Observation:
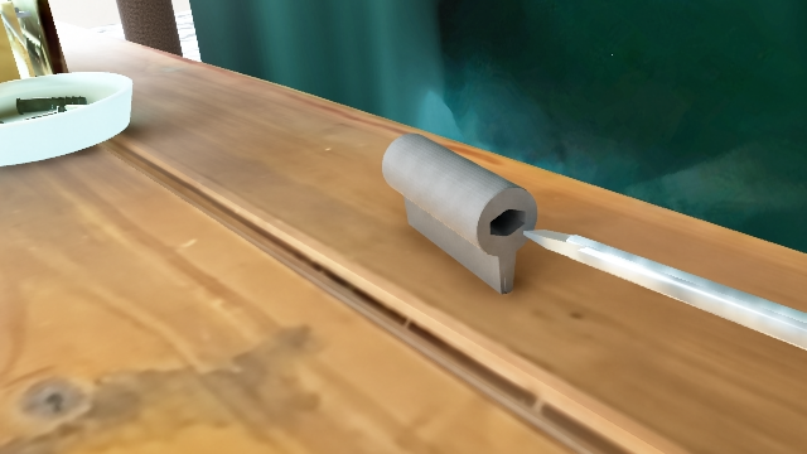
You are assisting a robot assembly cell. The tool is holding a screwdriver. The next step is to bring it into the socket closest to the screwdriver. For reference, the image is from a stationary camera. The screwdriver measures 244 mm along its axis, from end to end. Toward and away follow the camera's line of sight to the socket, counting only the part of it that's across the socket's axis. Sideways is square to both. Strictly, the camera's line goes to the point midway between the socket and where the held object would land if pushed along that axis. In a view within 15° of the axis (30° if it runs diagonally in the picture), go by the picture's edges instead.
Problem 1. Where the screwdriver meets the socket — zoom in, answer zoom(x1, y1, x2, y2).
zoom(470, 150, 610, 290)
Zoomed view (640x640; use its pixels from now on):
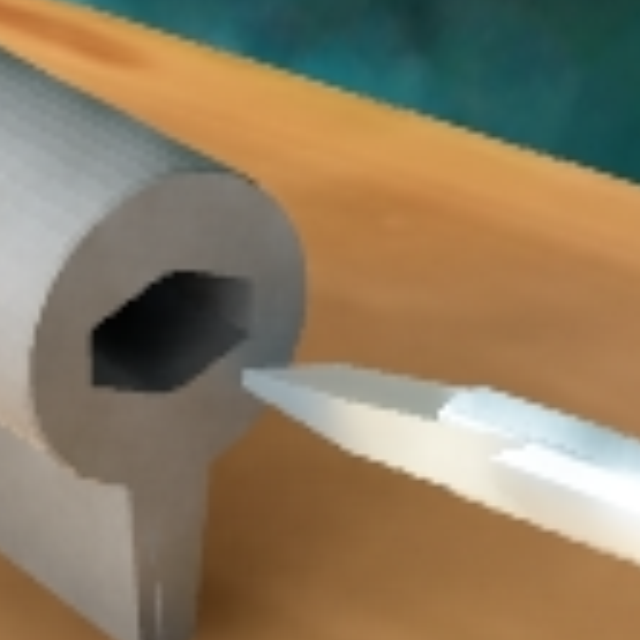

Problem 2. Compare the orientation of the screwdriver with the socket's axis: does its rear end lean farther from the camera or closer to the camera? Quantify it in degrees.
Closer, 6°

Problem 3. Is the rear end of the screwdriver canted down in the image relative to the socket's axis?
No

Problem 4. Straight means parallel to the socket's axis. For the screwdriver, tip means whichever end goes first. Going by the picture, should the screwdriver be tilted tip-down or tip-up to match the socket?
tip-up

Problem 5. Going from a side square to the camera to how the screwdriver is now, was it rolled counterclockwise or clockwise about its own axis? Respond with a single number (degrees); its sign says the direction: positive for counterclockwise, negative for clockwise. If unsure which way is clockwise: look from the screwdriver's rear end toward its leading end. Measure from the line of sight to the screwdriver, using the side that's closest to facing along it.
19

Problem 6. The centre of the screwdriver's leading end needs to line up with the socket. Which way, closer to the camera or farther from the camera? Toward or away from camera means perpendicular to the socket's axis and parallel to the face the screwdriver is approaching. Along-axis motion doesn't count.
Closer
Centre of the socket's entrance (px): x=171, y=332
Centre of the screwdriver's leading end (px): x=291, y=374
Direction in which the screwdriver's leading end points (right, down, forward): [-0.44, -0.22, 0.87]

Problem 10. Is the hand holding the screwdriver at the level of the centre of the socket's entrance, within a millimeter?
Yes
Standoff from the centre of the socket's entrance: 0.03 cm
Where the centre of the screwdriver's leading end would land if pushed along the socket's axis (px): x=287, y=372
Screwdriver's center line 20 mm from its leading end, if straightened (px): x=519, y=511
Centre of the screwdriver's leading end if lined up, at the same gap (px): x=174, y=334
